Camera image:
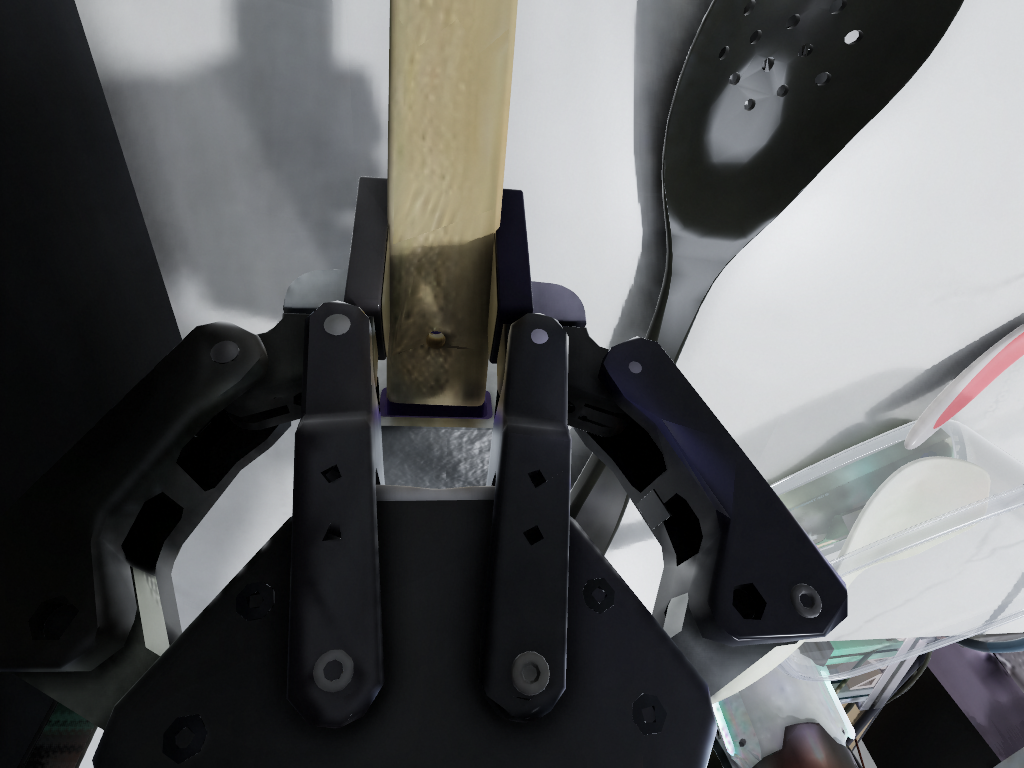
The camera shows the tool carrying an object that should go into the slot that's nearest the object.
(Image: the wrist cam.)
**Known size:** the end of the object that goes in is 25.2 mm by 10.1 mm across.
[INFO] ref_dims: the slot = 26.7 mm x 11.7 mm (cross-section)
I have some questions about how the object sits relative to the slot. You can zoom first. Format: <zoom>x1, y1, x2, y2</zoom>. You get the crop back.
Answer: <zoom>90, 0, 680, 590</zoom>
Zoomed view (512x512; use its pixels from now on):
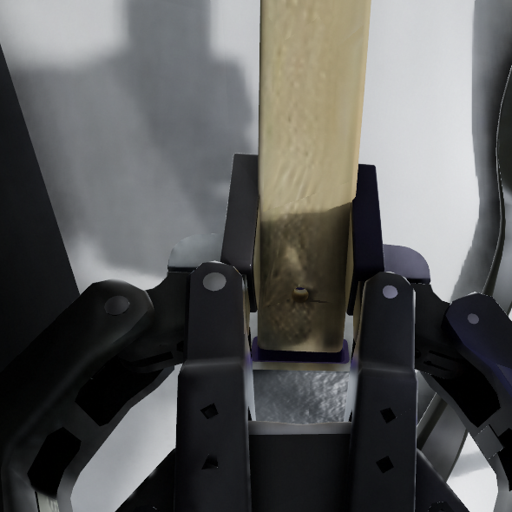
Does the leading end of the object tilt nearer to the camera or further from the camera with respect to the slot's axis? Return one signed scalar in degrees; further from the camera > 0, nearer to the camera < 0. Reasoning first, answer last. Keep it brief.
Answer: If it were straight, the object would be seen about 53° from end-on
It's seen about 61° from end-on
Its rear end leans 61 - 53 = 8° further from the camera, so its leading end points nearer to the camera
Answer: -8
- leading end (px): (300, 345)
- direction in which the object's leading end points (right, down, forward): [-0.11, 0.89, 0.45]
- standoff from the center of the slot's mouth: 1.2 mm
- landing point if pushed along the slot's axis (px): (300, 348)
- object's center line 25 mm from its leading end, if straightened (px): (303, 273)
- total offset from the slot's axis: 0.5 mm
